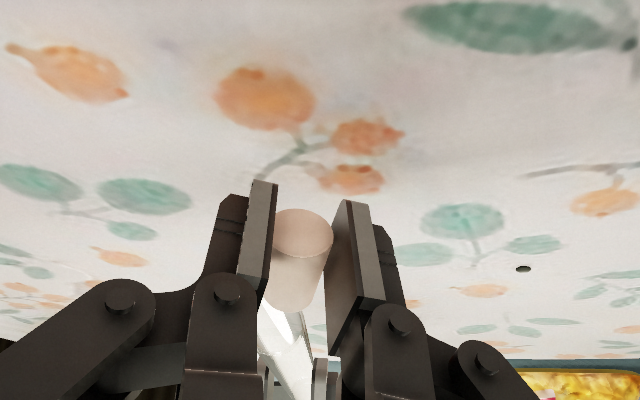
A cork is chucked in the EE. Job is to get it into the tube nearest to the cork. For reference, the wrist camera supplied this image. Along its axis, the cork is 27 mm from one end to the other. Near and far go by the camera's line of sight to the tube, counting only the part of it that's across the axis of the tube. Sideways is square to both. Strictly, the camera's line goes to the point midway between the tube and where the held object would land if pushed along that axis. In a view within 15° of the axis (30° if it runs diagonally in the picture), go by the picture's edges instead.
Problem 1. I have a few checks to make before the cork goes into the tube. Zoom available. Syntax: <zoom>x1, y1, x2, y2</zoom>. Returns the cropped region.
<zoom>200, 180, 400, 380</zoom>
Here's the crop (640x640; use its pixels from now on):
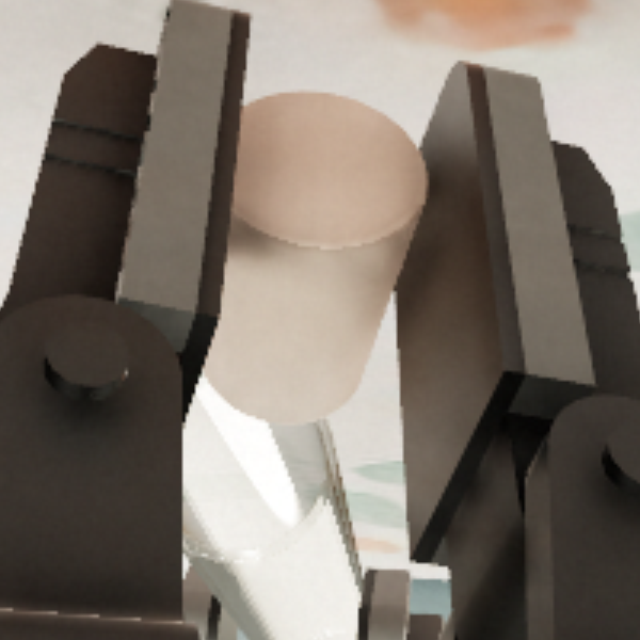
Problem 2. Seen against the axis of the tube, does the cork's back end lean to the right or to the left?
right
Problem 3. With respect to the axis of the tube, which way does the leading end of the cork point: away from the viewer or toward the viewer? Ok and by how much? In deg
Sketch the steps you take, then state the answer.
Leading end at (282, 359)
20 mm back along its center line: (308, 219)
If it were straight, that would be at (262, 291)
The difference has a component of 58.5 px away from the viewer
At about 10.76 px/mm, that's 58.5 / 10.76 = 5.4 mm
Its back end leans asin(5.4 / 20) = 16° that way, so its leading end points toward the viewer
=> toward, 16°
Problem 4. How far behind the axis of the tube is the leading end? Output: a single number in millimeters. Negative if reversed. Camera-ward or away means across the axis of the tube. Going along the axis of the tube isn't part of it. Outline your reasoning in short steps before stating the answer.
Leading end at (282, 359), tube at (238, 460)
Gap along the axis ≈ 9.6 mm
Pushed straight in, it lands at (289, 386)
Its miss has a component of 50.3 px away from the viewer
Scale that way ≈ 9.68 px/mm
Offset = 50.3 / 9.68 = 5.2 mm
=> 5.2
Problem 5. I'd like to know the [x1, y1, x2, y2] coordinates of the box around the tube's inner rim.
[152, 376, 324, 548]
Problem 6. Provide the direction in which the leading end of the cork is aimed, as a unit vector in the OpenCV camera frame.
[-0.16, 0.74, 0.65]
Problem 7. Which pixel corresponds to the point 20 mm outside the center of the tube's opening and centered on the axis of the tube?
(214, 407)
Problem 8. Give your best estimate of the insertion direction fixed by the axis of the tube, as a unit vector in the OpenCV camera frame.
[0.03, 0.46, 0.89]
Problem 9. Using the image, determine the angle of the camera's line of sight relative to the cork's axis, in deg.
38°
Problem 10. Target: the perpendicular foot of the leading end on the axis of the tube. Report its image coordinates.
(228, 436)
